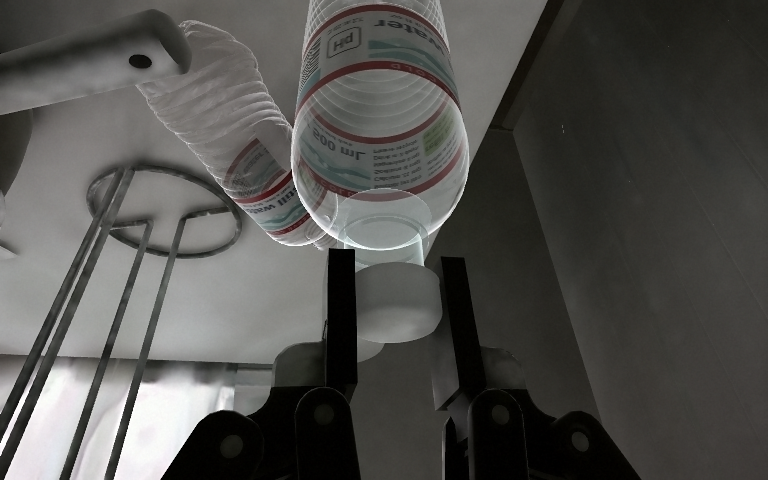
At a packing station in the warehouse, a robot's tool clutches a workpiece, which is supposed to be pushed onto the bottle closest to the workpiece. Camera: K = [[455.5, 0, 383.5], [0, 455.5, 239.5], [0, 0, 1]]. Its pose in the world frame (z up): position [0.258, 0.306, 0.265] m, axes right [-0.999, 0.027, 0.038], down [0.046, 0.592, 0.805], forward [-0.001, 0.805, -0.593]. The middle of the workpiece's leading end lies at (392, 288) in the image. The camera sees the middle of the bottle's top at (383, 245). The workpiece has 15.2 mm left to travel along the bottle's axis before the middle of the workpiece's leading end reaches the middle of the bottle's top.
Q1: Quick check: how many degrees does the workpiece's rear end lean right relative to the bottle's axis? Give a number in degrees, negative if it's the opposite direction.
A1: 1

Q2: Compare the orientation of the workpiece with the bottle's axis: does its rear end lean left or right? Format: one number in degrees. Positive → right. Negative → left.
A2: 1

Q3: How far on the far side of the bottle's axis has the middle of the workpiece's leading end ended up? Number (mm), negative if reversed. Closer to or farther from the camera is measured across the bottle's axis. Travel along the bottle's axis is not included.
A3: 0.4

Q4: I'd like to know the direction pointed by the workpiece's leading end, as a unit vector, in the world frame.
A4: [0.01, 0.00, -1.00]

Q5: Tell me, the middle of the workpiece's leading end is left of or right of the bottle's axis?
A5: Right

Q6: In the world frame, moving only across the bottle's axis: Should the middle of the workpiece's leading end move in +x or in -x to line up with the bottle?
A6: +x

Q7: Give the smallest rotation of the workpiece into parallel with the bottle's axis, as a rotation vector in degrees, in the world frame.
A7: [0, 1, 0]
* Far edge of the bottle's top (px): (384, 270)
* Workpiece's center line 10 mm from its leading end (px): (394, 319)
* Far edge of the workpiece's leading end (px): (393, 310)
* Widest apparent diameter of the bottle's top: 93 px
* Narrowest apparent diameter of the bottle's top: 54 px
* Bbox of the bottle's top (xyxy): [336, 216, 429, 270]
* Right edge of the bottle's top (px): (429, 243)
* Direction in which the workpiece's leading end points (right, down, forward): [-0.05, -0.80, 0.59]
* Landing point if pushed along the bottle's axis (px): (390, 245)
